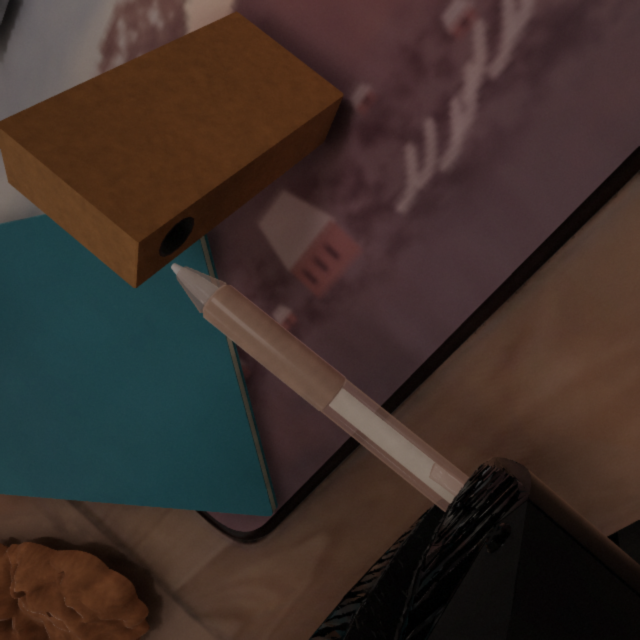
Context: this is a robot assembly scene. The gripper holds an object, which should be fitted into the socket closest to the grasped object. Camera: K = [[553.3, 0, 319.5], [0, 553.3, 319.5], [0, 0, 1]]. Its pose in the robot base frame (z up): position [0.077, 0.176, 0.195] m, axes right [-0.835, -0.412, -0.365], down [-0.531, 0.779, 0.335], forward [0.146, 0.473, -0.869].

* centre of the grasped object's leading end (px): [172, 265]
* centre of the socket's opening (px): [177, 237]
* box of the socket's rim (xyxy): [161, 219, 192, 254]
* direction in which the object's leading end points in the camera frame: [-0.78, -0.62, 0.07]
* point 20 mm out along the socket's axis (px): [234, 284]

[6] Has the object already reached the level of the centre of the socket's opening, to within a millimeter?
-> no
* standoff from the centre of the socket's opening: 6.7 mm
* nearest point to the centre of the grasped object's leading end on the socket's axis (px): [196, 252]
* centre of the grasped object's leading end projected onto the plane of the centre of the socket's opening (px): [152, 248]

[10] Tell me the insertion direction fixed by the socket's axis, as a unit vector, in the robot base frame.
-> [0.99, -0.13, 0.00]

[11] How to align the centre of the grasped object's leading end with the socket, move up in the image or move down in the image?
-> up

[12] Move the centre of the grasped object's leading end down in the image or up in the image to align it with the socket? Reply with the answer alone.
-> up

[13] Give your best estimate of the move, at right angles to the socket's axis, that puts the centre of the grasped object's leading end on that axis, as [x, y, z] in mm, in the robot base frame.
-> [-0.2, -1.1, -9.5]

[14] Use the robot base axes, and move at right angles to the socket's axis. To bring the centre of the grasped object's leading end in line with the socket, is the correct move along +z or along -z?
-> -z

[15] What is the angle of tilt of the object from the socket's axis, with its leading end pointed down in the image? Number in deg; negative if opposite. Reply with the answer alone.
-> +1

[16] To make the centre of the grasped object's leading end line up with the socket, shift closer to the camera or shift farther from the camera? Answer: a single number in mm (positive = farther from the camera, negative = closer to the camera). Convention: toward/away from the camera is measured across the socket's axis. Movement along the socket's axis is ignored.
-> +7.3
